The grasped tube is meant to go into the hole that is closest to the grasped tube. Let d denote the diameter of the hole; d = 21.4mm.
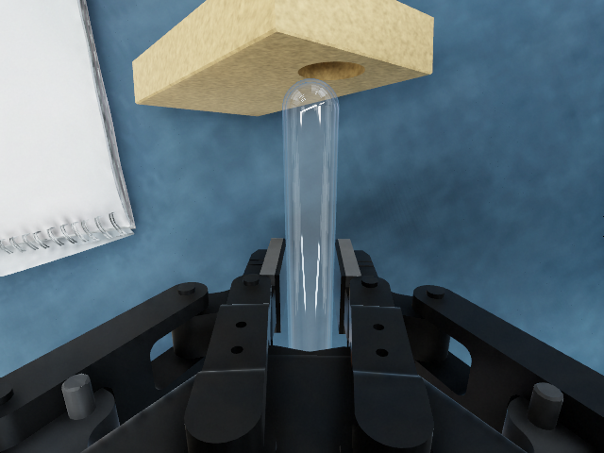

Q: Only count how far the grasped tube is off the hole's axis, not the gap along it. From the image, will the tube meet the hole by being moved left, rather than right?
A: No

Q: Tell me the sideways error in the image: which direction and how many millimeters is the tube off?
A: Left, 6.7 mm

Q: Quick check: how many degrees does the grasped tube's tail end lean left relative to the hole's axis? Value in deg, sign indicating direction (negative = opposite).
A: +1

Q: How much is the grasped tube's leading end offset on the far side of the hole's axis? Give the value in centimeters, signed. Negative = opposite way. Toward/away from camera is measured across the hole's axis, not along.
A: +0.38

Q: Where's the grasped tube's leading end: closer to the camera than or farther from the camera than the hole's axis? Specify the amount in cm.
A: 0.38 cm farther

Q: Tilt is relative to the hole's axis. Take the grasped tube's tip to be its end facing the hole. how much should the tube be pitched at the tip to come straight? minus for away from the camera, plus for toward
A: -16°

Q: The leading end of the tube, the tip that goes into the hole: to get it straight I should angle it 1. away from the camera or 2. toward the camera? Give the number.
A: 1

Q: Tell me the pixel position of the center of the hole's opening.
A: x=331, y=71

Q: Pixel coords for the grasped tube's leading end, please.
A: x=310, y=78

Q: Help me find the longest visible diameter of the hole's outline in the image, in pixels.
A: 67

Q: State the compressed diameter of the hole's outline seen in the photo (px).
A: 18

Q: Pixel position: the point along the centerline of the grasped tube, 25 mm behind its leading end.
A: x=310, y=153

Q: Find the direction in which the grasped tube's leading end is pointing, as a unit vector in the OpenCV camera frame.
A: [-0.01, -0.92, -0.40]

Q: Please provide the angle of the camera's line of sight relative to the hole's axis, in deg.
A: 75

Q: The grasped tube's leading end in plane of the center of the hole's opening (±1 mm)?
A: yes

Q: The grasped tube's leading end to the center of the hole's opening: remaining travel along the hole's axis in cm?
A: 0.09 cm

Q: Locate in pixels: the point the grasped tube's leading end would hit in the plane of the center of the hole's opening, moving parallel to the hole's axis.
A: x=310, y=75

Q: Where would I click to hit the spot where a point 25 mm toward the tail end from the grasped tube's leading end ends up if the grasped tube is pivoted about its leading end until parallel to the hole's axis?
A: x=311, y=155
